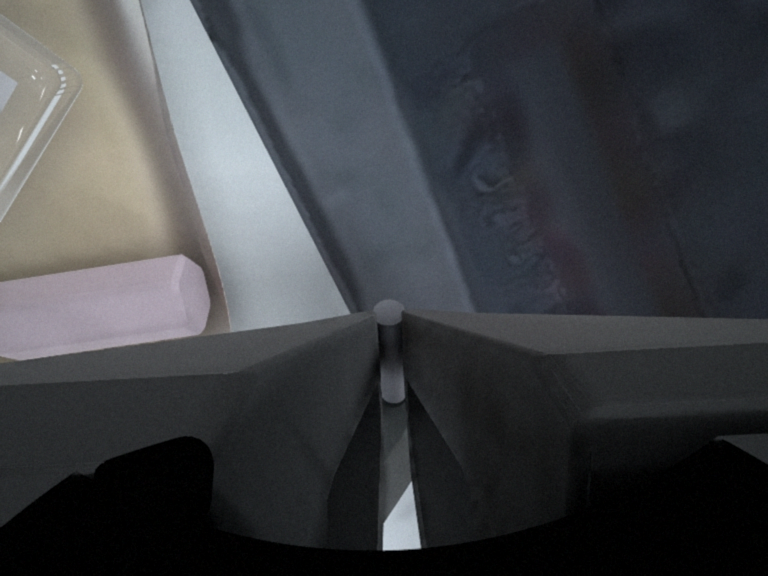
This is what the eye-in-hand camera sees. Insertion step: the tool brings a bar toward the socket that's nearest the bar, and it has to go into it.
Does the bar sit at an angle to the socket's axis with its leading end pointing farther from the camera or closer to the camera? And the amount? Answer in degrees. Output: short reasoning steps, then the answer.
If it were straight, the bar would be seen about 27° from end-on
It's seen about 27° from end-on
Its rear end leans 27 - 27 = 0°
=> 0°

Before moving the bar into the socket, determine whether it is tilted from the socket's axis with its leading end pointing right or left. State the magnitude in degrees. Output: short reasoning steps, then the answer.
Leading end at (394, 391)
20 mm back along its center line: (390, 335)
If it were straight, that would be at (388, 336)
The difference has a component of 1.6 px right
At about 6.05 px/mm, that's 1.6 / 6.05 = 0.3 mm
Its rear end leans asin(0.3 / 20) = 1° that way, so its leading end points left
=> 1° left

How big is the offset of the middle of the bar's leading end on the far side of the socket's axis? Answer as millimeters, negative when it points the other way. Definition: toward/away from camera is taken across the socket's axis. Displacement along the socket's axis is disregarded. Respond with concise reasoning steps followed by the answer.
Leading end at (394, 391), socket at (392, 394)
Gap along the axis ≈ 4.8 mm
Pushed straight in, it lands at (395, 402)
Its miss has a component of 7.9 px closer to the camera
Scale that way ≈ 4.56 px/mm
Offset = 7.9 / 4.56 = 1.7 mm
=> -1.7

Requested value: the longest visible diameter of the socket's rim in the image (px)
29

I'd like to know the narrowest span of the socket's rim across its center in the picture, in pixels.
26

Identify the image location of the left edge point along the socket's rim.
(378, 396)

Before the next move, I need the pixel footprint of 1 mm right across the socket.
5.0

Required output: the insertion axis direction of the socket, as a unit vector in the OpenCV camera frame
[0.06, 0.60, 0.80]

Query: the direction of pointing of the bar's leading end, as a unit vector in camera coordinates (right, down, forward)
[0.05, 0.61, 0.79]

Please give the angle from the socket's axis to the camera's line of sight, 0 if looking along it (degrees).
26

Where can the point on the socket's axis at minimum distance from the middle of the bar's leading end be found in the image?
(391, 383)
